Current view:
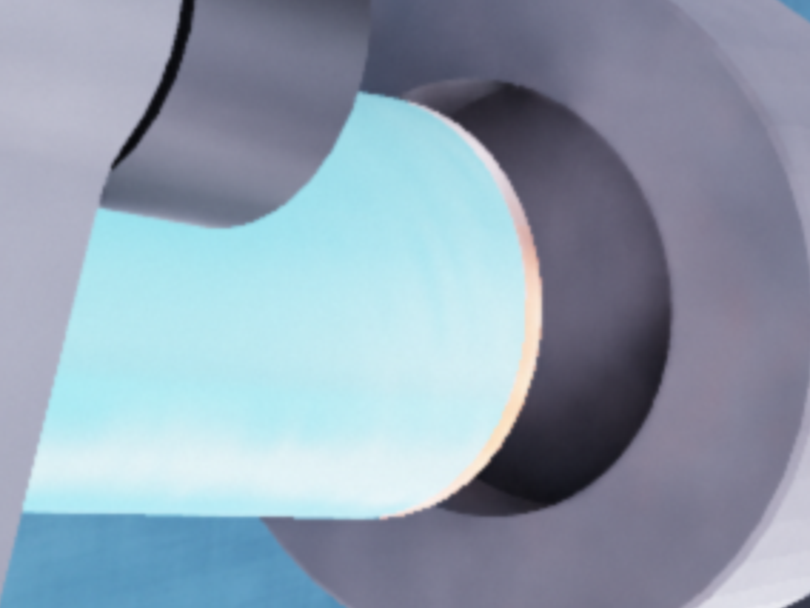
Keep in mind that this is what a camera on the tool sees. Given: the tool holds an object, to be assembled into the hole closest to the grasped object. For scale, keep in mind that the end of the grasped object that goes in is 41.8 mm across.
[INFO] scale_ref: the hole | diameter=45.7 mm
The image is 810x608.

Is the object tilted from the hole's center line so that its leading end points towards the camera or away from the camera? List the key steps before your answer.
Leading end at (372,305)
30 mm back along its center line: (164,284)
If it were straight, that would be at (188,312)
The difference has a component of 23.6 px away from the camera
At about 8.49 px/mm, that's 23.6 / 8.49 = 2.8 mm
Its rear end leans asin(2.8 / 30) = 5° that way, so its leading end points towards the camera
=> towards
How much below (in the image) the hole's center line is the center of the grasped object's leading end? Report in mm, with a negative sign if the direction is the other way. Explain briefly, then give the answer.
Leading end at (372,305), hole at (470,294)
Gap along the axis ≈ 18.3 mm
Pushed straight in, it lands at (469,300)
Its miss has a component of 5.9 px down in the image
Scale that way ≈ 9.6 px/mm
Offset = 5.9 / 9.6 = 0.6 mm
=> 0.6
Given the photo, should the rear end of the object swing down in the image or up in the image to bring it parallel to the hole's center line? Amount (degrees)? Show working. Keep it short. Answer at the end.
Leading end at (372,305)
30 mm back along its center line: (164,284)
If it were straight, that would be at (188,312)
The difference has a component of 29.2 px up in the image
At about 10.89 px/mm, that's 29.2 / 10.89 = 2.7 mm
Its rear end leans asin(2.7 / 30) = 5° that way, so its leading end points down in the image
=> down, 5°
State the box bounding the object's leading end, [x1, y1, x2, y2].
[219, 99, 545, 517]
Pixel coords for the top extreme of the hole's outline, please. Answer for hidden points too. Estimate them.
(453,79)
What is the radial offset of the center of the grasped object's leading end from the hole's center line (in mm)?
0.6 mm
